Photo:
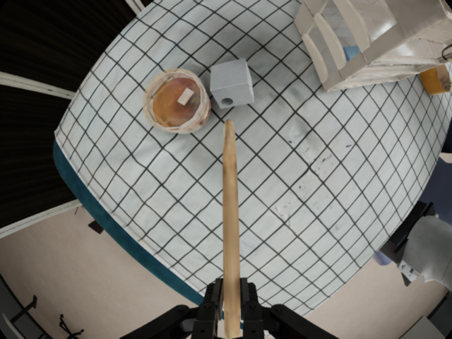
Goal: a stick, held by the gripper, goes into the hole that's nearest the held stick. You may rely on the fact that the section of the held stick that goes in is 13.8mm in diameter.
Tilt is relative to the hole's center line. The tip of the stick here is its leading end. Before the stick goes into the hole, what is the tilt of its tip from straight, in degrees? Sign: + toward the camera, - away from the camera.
-2°
